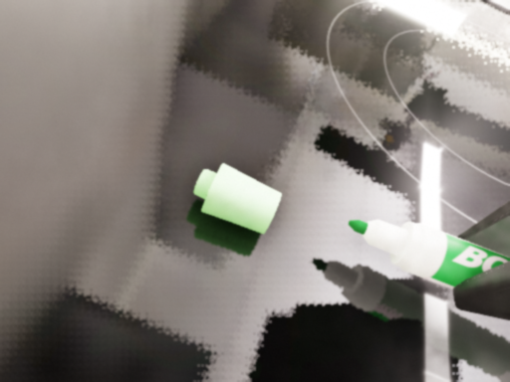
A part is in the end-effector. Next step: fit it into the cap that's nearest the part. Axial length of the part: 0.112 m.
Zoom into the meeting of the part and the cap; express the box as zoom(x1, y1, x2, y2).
zoom(210, 70, 450, 310)
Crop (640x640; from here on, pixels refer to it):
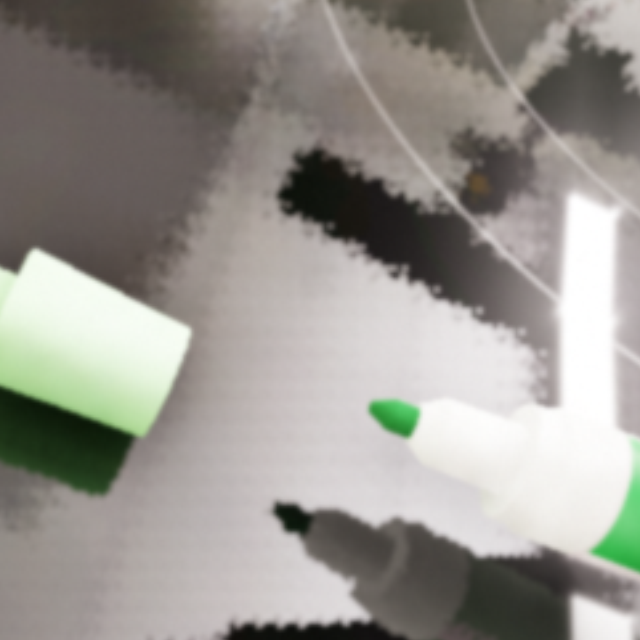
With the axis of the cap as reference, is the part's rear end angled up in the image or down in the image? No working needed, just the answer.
Up
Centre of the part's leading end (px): [369, 406]
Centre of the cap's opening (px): [165, 382]
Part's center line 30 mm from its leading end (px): [589, 490]
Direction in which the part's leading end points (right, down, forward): [-0.93, -0.36, 0.05]
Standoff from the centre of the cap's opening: 25.5 mm
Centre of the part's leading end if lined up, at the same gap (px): [341, 460]
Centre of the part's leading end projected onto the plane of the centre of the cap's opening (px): [192, 326]
